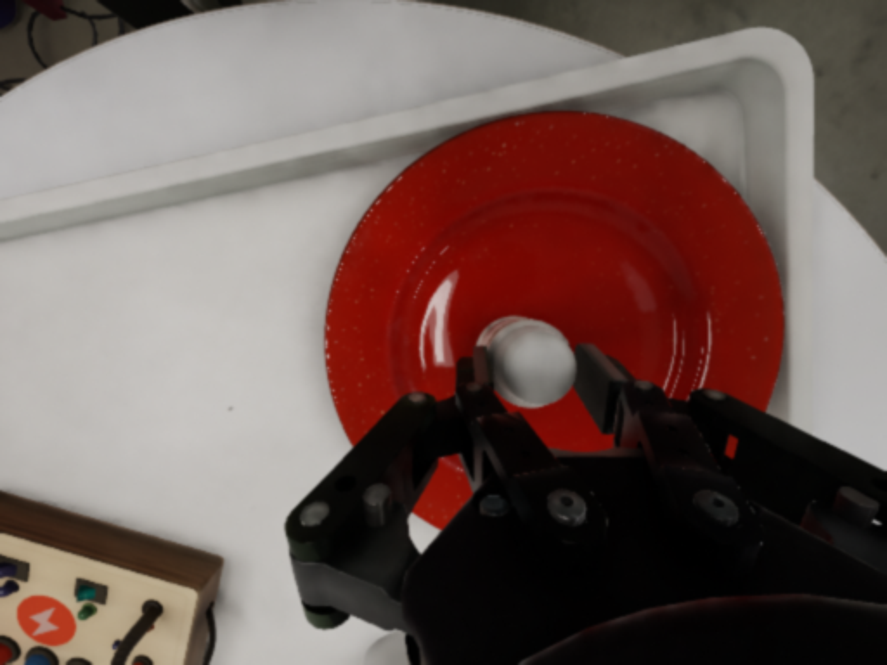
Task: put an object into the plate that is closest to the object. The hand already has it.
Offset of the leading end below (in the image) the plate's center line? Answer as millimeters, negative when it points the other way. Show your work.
Leading end at x=514, y=355, plate at x=542, y=347
Gap along the axis ≈ 7.7 mm
Pushed straight in, it lands at x=512, y=352
Its miss has a component of 5.7 px toward the bottom of the picture
Scale that way ≈ 1.65 px/mm
Offset = 5.7 / 1.65 = 3.5 mm
=> 3.5
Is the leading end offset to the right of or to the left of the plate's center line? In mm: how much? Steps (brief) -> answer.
Leading end at x=514, y=355, plate at x=542, y=347
Gap along the axis ≈ 7.7 mm
Pushed straight in, it lands at x=512, y=352
Its miss has a component of 30.2 px to the left
Scale that way ≈ 1.71 px/mm
Offset = 30.2 / 1.71 = 17.7 mm
=> 17.7 mm left
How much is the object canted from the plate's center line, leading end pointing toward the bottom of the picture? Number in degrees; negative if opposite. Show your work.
Leading end at x=514, y=355
50 mm back along its center line: x=531, y=363
If it were straight, that would be at x=530, y=384
The difference has a component of 20.0 px toward the top of the picture
At about 2.19 px/mm, that's 20.0 / 2.19 = 9.1 mm
Its tail end leans asin(9.1 / 50) = 10° that way, so its leading end points toward the bottom of the picture
=> 10
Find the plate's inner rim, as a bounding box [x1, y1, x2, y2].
[370, 165, 723, 500]
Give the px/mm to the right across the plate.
1.7
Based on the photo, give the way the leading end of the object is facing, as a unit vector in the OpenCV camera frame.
[0.04, -0.01, 1.00]
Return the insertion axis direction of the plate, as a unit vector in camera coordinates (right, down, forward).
[0.04, -0.19, 0.98]
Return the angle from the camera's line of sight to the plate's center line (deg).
18
